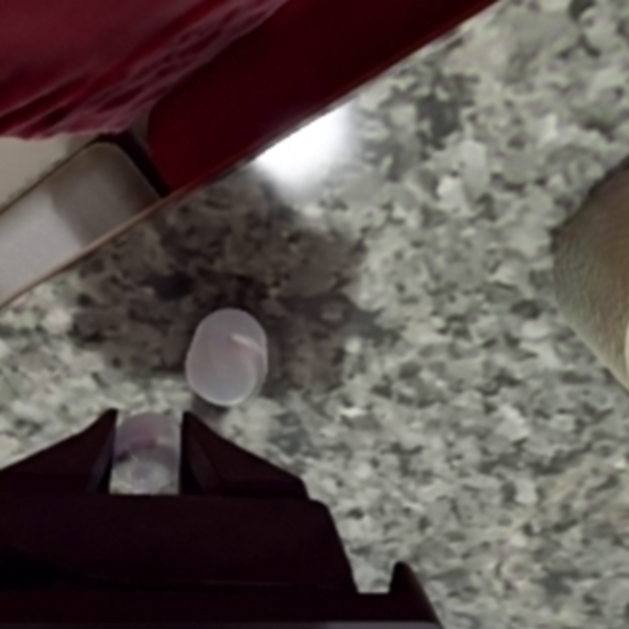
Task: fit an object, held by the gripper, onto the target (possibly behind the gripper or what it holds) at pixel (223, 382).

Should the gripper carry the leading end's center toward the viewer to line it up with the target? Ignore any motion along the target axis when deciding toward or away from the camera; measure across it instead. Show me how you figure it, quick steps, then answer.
Leading end at (147, 435), target at (223, 382)
Gap along the axis ≈ 13.8 mm
Pushed straight on, it lands at (156, 410)
Its miss has a component of 43.6 px away from the viewer
Scale that way ≈ 2.37 px/mm
Offset = 43.6 / 2.37 = 18.4 mm
Answer: yes
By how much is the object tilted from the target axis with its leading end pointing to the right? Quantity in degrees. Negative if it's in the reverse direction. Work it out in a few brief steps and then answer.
Leading end at (147, 435)
20 mm back along its center line: (145, 485)
If it were straight, that would be at (133, 479)
The difference has a component of 12.9 px to the right
At about 3.23 px/mm, that's 12.9 / 3.23 = 4.0 mm
Its back end leans asin(4.0 / 20) = 12° that way, so its leading end points to the left
Answer: -12
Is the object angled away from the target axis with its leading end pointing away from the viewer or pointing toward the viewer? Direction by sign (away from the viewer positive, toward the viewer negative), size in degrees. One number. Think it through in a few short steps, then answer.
Leading end at (147, 435)
20 mm back along its center line: (145, 485)
If it were straight, that would be at (133, 479)
The difference has a component of 4.4 px away from the viewer
At about 2.58 px/mm, that's 4.4 / 2.58 = 1.7 mm
Its back end leans asin(1.7 / 20) = 5° that way, so its leading end points toward the viewer
Answer: -5
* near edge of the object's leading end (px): (153, 410)
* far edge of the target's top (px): (218, 402)
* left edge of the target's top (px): (200, 376)
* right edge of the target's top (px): (247, 388)
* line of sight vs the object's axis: 46°
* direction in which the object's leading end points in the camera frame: [-0.09, -0.42, 0.91]
